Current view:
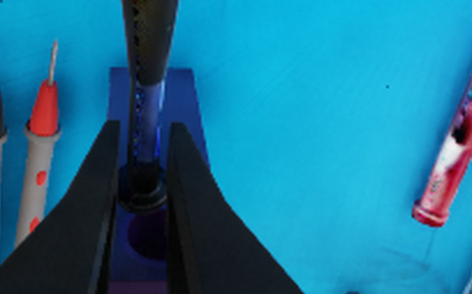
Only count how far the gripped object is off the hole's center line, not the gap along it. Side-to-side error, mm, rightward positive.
-5.0 mm
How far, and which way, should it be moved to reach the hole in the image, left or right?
5.0 mm right
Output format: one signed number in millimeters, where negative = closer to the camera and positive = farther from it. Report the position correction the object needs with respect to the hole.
-1.6
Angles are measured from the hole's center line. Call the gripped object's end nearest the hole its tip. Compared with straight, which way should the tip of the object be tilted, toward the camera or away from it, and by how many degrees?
Toward the camera, 11°
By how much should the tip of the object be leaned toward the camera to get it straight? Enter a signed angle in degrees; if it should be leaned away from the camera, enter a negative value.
11°
